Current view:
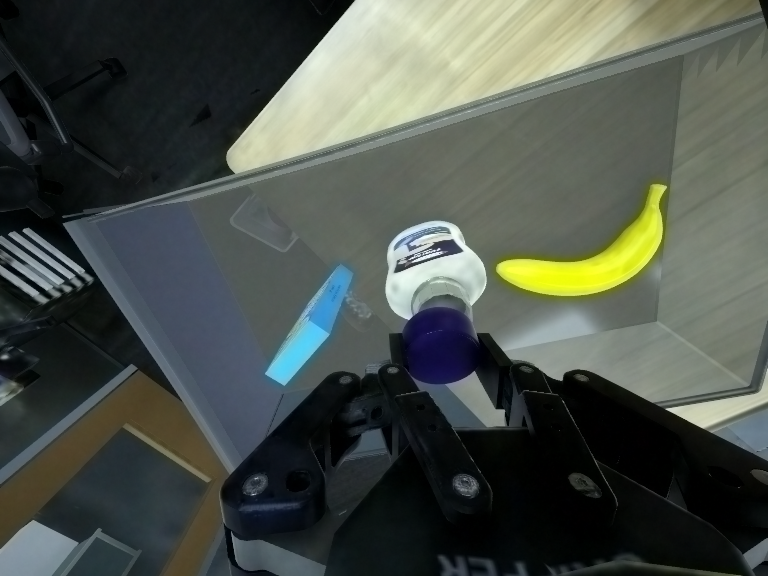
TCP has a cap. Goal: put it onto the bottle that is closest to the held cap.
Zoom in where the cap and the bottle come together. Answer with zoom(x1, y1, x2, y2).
zoom(350, 270, 510, 430)
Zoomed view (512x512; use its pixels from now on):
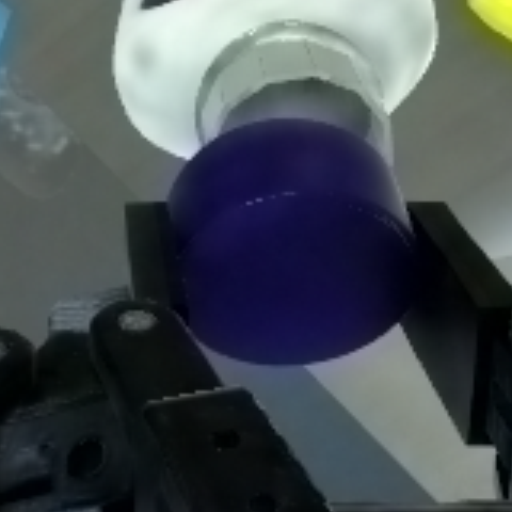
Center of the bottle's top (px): [299, 155]
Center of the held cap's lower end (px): [278, 209]
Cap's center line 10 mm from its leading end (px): [287, 252]
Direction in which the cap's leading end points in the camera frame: [-0.01, -0.58, 0.81]
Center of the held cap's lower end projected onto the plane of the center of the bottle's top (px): [264, 146]
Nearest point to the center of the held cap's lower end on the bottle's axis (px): [317, 219]
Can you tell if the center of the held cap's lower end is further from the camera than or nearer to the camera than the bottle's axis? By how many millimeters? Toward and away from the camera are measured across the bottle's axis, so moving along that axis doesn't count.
4 mm nearer
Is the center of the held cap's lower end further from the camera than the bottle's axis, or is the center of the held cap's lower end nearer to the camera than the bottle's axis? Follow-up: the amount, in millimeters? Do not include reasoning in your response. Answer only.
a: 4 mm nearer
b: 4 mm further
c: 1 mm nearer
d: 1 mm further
a
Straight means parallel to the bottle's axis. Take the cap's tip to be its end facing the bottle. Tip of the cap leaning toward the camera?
Yes
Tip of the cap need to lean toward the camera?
No
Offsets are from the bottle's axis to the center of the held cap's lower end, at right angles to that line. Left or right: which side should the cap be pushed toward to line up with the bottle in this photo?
right
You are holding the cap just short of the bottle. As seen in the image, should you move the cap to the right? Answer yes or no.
Yes
